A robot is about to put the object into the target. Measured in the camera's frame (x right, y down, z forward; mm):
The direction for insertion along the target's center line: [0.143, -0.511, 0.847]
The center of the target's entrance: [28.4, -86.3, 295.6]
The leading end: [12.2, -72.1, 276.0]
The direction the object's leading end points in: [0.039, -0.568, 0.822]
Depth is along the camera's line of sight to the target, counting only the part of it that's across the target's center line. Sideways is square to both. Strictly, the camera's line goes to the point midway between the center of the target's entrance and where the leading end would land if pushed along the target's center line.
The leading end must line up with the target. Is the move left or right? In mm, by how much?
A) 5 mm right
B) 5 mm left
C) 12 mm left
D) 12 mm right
D

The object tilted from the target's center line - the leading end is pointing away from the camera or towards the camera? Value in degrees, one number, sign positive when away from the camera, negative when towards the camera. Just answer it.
-2

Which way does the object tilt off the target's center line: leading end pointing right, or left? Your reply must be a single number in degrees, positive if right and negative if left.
-7

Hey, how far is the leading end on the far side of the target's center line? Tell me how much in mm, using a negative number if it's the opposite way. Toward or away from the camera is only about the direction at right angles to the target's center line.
5
